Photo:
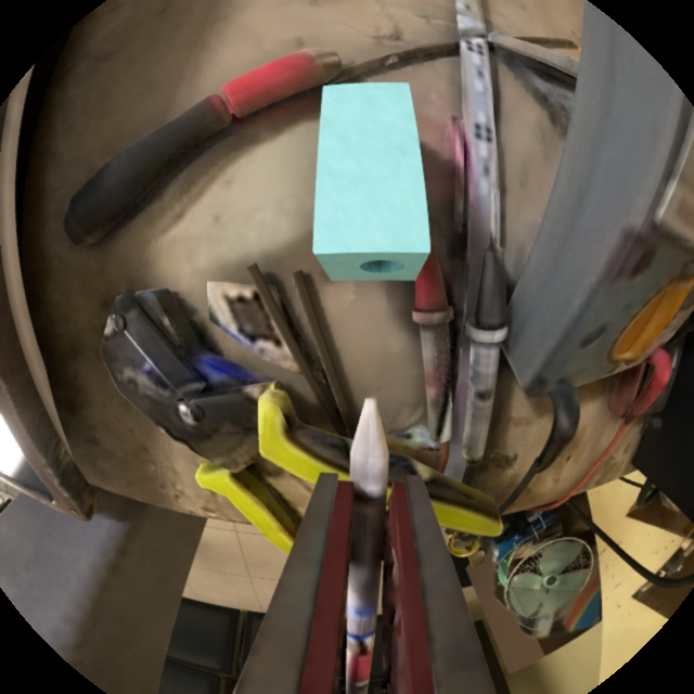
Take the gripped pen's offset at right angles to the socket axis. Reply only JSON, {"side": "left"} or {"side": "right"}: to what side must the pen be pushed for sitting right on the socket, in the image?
{"side": "right"}

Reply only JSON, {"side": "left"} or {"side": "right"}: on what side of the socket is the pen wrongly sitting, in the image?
{"side": "left"}

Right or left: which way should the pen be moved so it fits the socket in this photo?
right

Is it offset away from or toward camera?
Toward

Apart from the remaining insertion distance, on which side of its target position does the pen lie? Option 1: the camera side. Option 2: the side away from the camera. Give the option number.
1
